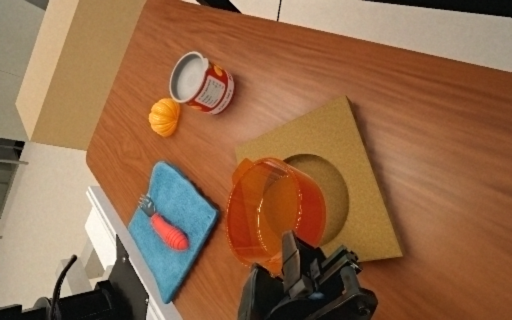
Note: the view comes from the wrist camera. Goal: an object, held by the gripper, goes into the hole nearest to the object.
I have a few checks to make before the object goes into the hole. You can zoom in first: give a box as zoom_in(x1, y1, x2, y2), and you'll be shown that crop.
zoom_in(170, 90, 400, 320)
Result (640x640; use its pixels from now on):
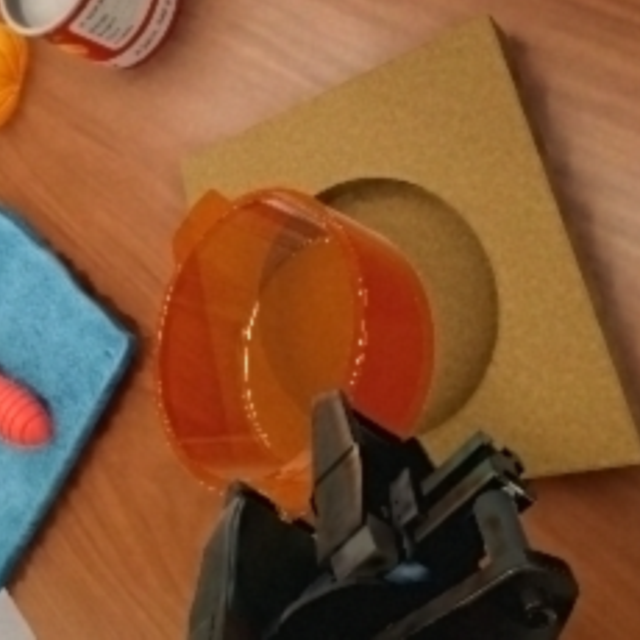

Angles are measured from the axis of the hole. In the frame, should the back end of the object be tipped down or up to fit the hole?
down

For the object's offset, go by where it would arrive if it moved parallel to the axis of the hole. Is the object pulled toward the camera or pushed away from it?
pushed

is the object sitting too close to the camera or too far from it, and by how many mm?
too far from the camera, 7.0 mm

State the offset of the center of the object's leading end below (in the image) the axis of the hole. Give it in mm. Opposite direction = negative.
14.6

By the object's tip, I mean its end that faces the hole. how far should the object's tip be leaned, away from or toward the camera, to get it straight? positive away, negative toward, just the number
+13°

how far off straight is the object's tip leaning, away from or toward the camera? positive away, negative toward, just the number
-13°
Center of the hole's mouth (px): (365, 305)
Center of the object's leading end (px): (328, 351)
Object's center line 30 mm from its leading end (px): (262, 335)
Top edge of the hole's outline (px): (361, 178)
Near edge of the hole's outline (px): (498, 303)
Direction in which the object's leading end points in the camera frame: [0.73, 0.29, 0.62]
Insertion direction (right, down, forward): [0.58, 0.15, 0.80]
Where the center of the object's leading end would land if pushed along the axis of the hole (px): (347, 350)
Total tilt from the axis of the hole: 16°
